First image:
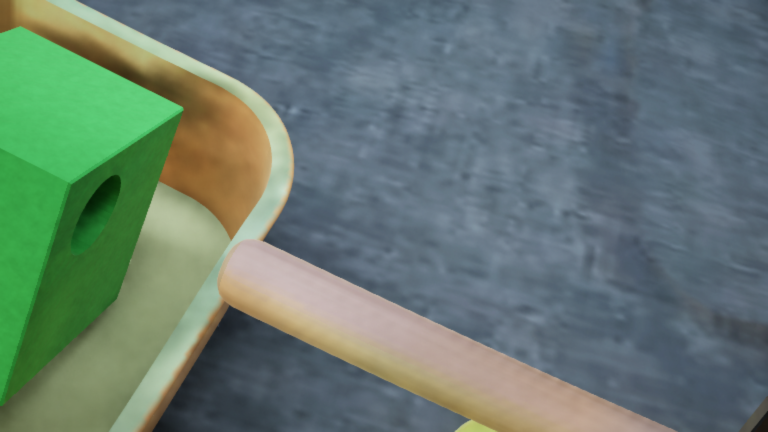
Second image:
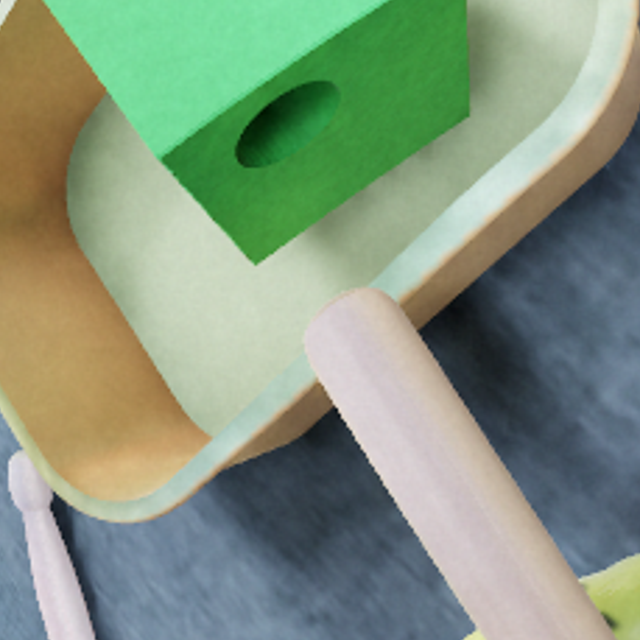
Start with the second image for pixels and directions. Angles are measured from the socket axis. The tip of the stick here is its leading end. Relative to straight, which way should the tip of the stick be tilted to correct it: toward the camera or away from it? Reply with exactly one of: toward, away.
toward
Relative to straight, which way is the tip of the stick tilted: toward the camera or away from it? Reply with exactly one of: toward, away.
away
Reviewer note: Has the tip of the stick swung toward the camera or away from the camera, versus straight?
The tip has swung 4° away from the camera.
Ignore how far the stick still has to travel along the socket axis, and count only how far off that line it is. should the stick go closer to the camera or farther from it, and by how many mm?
farther from the camera, 11.9 mm
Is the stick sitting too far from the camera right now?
No
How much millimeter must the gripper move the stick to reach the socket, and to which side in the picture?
11.2 mm to the right
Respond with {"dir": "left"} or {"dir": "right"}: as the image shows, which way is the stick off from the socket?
{"dir": "left"}
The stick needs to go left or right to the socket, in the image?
Right
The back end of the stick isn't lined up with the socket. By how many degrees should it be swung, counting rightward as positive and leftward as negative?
+2°
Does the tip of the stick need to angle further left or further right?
Further left
